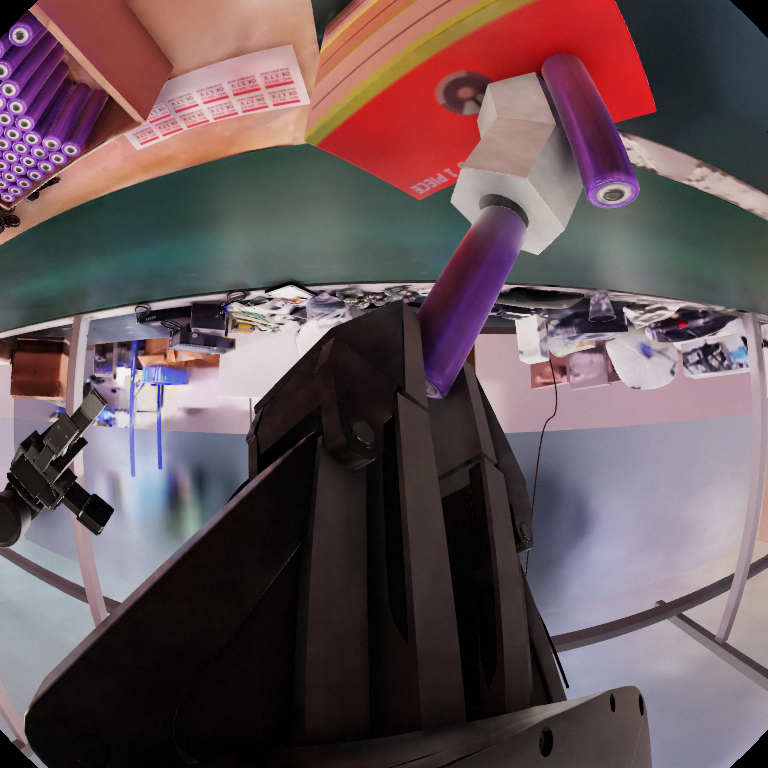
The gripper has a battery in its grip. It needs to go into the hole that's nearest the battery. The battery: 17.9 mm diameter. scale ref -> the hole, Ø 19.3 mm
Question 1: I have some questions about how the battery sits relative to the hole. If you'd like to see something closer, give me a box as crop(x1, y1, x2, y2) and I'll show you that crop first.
crop(360, 190, 580, 410)
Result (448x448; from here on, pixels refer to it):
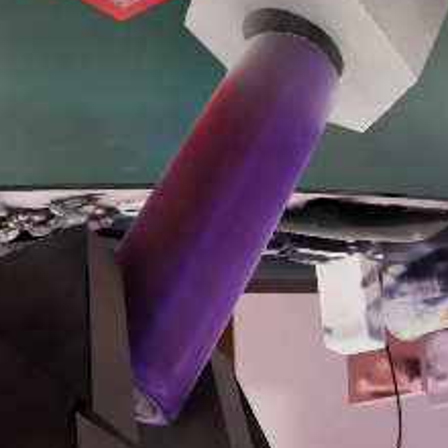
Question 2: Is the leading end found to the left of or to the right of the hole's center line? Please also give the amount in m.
right, 0.0018 m
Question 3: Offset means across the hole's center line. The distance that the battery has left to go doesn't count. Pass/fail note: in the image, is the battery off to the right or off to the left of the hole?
Off to the right
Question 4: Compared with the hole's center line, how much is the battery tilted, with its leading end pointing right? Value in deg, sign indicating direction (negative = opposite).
-1
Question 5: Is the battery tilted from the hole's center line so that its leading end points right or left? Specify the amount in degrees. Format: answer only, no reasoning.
left, 1°
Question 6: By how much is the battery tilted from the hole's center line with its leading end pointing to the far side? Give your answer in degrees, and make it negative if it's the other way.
12
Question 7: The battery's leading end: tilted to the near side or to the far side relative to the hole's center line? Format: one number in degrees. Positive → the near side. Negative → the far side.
-12
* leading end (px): (291, 71)
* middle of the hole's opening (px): (292, 48)
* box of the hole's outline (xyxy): [241, 8, 343, 86]
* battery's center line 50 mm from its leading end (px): (162, 301)
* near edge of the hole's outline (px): (308, 19)
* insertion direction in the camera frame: [0.52, -0.85, 0.04]
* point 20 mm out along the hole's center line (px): (243, 132)
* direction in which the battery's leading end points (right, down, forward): [0.50, -0.83, 0.24]
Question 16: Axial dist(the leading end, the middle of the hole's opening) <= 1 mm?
no
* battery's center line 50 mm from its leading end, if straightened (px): (147, 318)
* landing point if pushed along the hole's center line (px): (304, 48)
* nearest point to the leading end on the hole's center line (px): (279, 70)
